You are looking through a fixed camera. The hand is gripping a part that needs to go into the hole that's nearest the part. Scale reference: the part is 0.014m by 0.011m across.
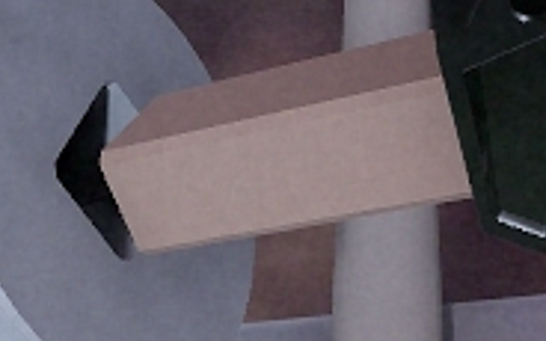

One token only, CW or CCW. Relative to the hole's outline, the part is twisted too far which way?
CW

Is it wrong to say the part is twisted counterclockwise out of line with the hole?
Yes

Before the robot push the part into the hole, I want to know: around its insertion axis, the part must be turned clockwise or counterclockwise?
Counterclockwise

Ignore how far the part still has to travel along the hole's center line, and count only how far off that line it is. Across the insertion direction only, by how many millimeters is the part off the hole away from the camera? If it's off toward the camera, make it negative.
+1.0 mm

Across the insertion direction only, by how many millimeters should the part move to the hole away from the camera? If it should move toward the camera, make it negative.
-1.0 mm

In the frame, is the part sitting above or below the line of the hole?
Below

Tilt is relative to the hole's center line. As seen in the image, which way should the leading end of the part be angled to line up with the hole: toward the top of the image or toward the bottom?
bottom

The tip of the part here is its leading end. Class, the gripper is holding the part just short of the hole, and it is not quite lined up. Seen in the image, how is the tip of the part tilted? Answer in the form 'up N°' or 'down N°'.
up 6°

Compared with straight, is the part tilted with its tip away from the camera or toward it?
It's tilted with its tip toward the camera.

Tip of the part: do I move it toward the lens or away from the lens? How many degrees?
Away from the lens, 2°

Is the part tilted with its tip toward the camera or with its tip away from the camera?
It's tilted 2° with its tip toward the camera.
